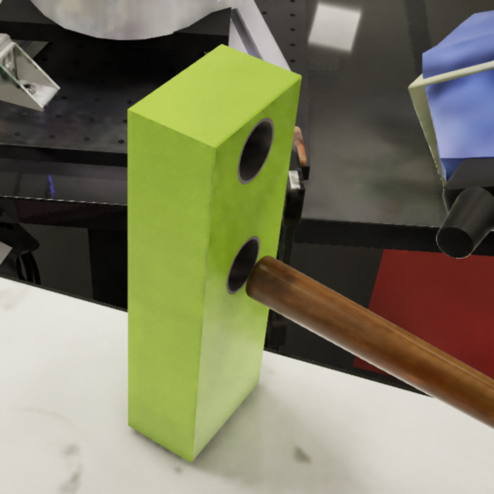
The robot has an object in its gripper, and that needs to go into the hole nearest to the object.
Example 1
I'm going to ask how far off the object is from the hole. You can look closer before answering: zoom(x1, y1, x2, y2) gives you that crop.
zoom(170, 190, 370, 390)
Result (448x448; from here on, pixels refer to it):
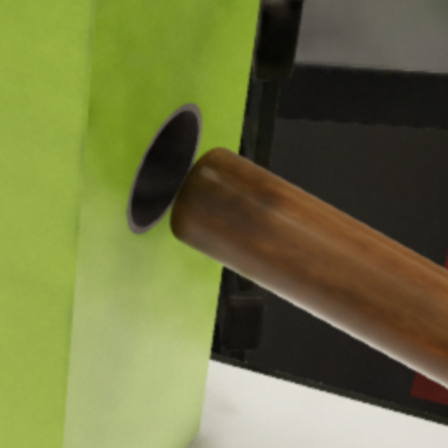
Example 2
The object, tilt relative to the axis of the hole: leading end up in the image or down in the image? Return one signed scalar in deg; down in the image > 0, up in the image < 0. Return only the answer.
-3
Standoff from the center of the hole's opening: 5.1 mm
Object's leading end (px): [189, 187]
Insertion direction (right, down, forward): [-0.84, -0.40, 0.35]
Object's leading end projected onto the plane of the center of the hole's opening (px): [162, 173]
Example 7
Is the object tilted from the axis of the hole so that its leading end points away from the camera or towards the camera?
Towards
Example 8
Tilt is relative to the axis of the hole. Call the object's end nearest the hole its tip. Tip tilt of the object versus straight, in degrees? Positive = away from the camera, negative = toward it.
-2°
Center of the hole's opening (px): [165, 169]
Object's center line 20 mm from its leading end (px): [297, 247]
